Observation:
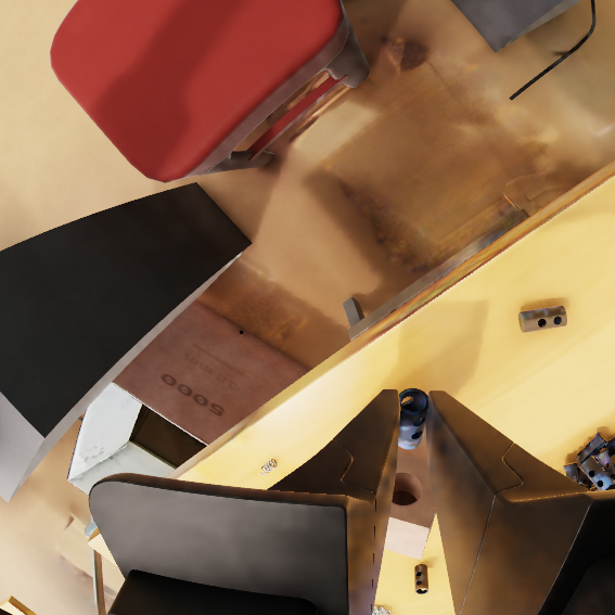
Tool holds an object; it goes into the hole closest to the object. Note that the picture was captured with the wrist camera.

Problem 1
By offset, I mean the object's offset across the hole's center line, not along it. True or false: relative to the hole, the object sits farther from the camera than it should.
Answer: True

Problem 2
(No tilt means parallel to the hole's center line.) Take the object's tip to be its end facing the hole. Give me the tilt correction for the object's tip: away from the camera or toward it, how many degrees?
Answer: Toward the camera, 8°

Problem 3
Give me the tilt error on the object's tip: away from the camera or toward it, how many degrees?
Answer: Away from the camera, 8°

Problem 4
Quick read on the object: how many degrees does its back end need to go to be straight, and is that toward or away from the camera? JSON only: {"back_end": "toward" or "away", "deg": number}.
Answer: {"back_end": "away", "deg": 8}
